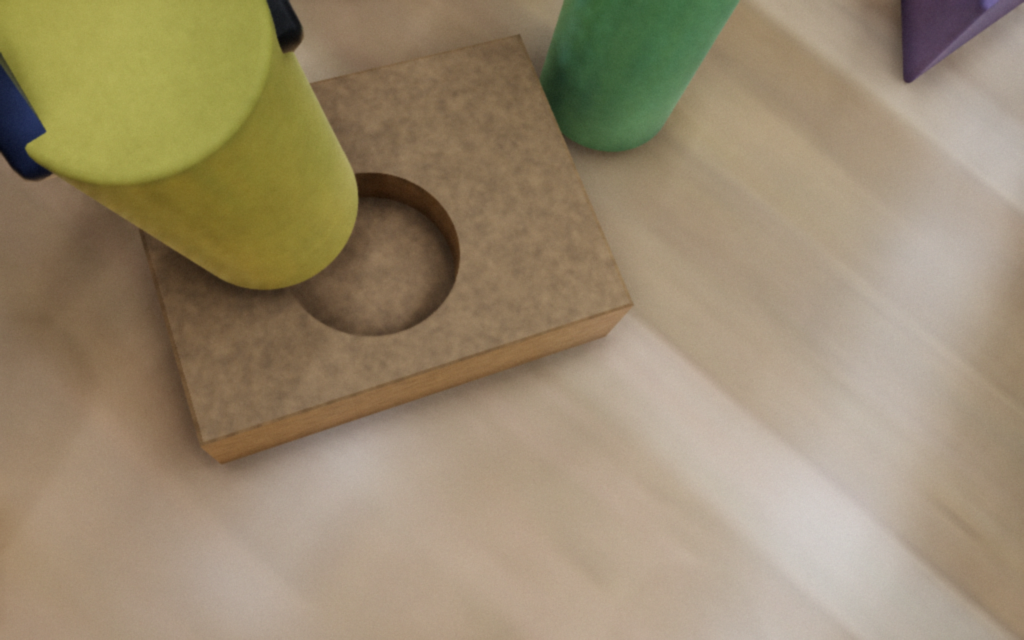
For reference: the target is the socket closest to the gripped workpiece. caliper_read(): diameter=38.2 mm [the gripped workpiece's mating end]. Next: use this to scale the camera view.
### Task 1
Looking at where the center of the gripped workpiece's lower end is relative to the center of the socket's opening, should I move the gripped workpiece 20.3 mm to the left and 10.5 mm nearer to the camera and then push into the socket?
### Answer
Not yet. That move goes the wrong way. Swing the gripped workpiece's upper end 9 deg to the right and 7 deg further from the camera, pivoting on its bottom. Move the gripped workpiece 20.3 mm to the right and 10.5 mm nearer to the camera. Then guide it straight in.
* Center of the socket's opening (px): x=371, y=252
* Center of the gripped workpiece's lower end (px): x=269, y=203
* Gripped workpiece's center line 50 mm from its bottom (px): x=185, y=112
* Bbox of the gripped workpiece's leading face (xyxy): [180, 119, 358, 290]
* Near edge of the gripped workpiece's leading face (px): x=282, y=290
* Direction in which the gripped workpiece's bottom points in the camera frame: [-0.01, 0.15, 0.99]
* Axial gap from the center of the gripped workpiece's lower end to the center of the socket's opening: 8.2 mm
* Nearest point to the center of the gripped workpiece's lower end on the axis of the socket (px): x=371, y=238
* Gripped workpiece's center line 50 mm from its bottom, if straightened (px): x=235, y=71
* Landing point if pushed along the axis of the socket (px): x=273, y=219
